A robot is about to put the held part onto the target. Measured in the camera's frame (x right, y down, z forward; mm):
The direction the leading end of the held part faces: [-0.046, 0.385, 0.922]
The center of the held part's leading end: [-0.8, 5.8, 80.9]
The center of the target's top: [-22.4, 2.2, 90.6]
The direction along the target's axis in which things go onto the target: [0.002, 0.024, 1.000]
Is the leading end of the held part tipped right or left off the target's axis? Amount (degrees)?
Left, 3 degrees
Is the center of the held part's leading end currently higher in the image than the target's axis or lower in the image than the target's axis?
Lower
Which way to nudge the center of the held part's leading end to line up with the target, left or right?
Left
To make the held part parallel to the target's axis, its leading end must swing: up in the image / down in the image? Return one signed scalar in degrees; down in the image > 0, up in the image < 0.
-21
